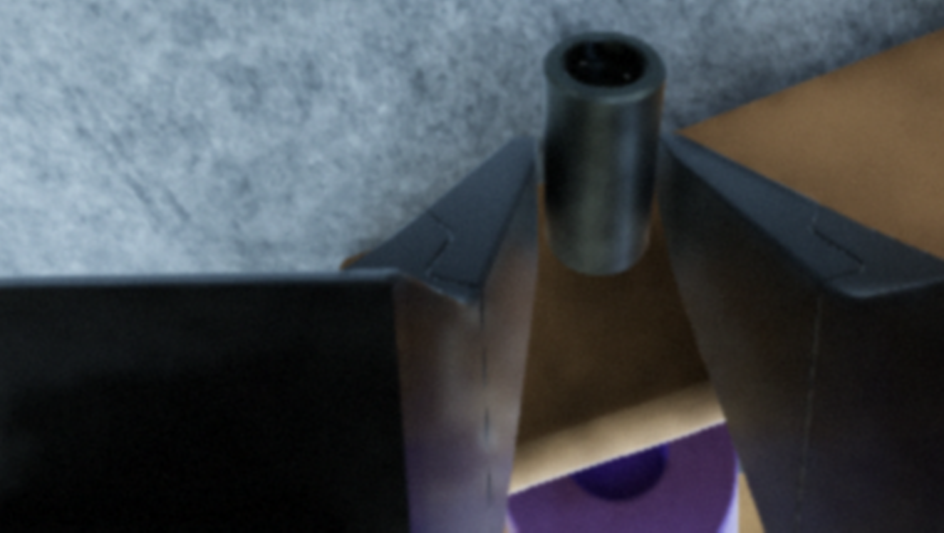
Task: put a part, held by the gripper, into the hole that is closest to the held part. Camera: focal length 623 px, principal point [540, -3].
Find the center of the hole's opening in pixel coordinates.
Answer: [613, 441]
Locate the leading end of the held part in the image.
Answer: [596, 232]
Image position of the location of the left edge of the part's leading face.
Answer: [544, 233]
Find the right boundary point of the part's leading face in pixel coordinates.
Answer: [648, 232]
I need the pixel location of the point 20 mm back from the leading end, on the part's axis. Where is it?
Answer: [600, 145]
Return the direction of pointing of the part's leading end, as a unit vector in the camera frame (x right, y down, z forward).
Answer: [0.01, 0.88, 0.48]
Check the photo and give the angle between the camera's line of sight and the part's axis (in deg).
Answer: 40.6
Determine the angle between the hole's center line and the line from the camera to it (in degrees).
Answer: 34.3
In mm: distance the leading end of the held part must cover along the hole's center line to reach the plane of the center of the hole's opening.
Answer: 52.9 mm
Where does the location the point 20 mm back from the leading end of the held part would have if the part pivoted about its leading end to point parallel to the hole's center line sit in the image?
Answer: [586, 133]
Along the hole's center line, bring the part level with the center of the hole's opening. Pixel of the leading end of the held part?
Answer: [616, 442]
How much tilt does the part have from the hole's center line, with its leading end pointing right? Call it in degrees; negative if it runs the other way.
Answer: -5.8
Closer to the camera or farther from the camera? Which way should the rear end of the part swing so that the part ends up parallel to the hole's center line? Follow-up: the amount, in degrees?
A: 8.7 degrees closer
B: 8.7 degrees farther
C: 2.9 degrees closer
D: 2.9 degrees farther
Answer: B
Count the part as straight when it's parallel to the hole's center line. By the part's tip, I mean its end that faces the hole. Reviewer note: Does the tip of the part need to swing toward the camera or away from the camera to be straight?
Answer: The tip needs to swing 8.7° toward the camera.
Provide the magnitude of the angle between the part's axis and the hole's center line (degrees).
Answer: 10.5
